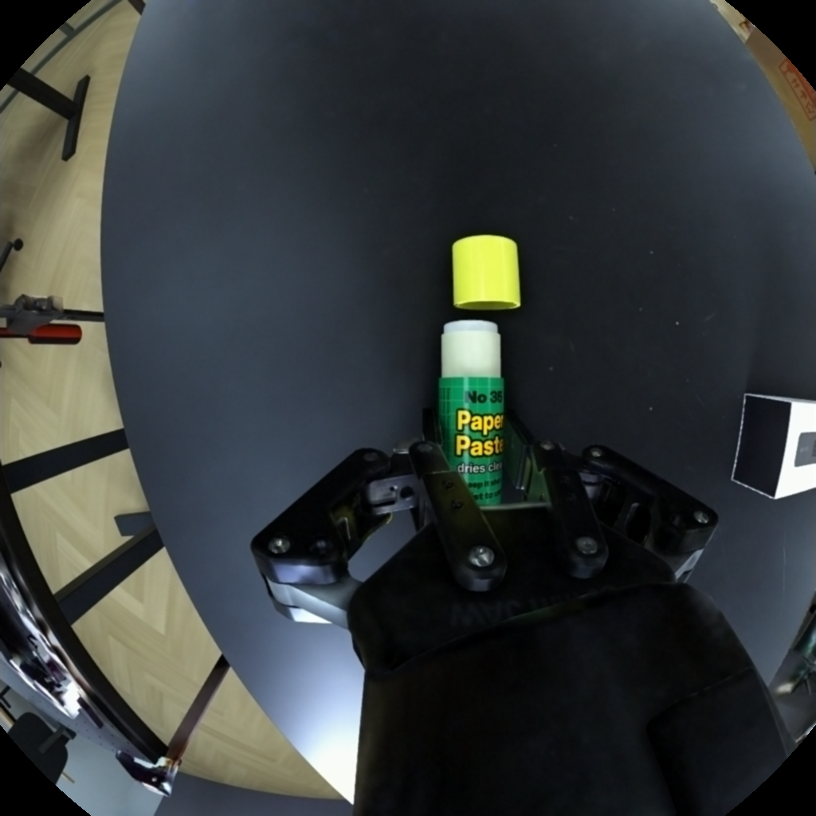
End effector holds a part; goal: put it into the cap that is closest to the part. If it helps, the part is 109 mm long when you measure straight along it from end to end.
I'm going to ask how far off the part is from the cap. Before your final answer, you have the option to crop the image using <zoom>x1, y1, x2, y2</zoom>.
<zoom>280, 240, 580, 540</zoom>
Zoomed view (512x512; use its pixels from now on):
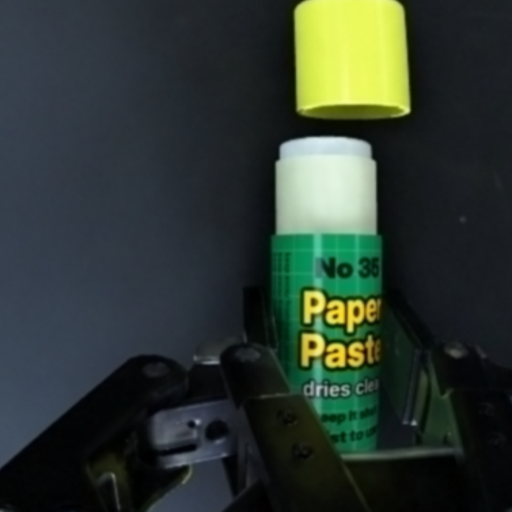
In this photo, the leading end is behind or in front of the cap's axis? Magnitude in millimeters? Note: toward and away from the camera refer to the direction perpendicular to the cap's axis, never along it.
Can't tell exactly from this view: probably between 7.0 mm in front and 4.0 mm behind. A closer look or another angle would help.
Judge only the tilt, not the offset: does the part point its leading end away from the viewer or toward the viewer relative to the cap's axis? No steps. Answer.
Away
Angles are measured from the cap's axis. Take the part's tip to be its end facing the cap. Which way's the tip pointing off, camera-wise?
Away from the camera.
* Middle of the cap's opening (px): (353, 112)
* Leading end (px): (325, 145)
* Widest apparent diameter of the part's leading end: 91 px
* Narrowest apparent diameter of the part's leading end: 17 px
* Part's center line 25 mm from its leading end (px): (326, 237)
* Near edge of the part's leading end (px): (324, 136)
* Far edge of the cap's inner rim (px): (352, 118)
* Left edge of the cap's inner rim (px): (301, 112)
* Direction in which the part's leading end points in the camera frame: [0.00, -1.00, -0.05]
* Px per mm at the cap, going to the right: 3.7
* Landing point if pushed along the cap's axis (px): (324, 113)
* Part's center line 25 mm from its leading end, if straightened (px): (326, 236)
